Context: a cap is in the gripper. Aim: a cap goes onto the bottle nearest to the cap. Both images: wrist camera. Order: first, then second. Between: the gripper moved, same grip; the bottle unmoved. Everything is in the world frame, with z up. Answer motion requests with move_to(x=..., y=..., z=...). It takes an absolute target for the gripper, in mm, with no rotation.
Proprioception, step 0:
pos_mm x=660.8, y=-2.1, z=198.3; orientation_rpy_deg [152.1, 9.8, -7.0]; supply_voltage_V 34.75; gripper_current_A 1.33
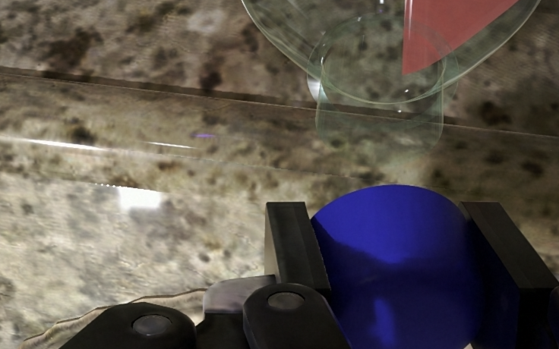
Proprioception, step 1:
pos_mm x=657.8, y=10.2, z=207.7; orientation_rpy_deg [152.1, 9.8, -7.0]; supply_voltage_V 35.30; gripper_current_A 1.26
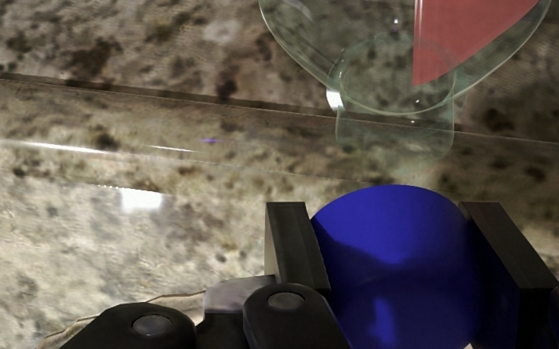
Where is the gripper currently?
x=657.8, y=10.2, z=207.7
